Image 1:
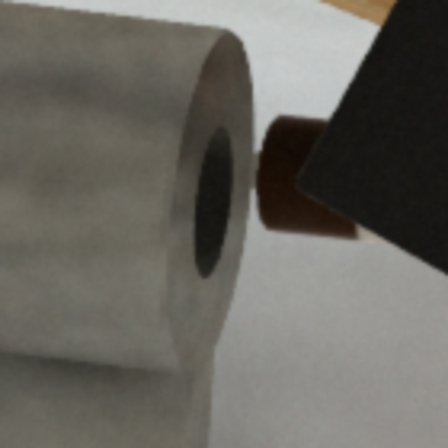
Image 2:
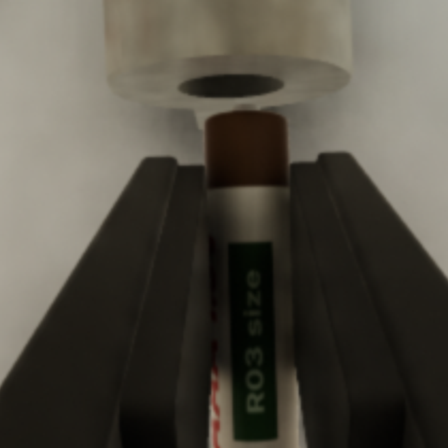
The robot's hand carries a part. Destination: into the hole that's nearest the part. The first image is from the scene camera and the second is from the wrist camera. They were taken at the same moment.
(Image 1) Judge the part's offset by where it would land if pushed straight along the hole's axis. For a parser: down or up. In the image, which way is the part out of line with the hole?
up
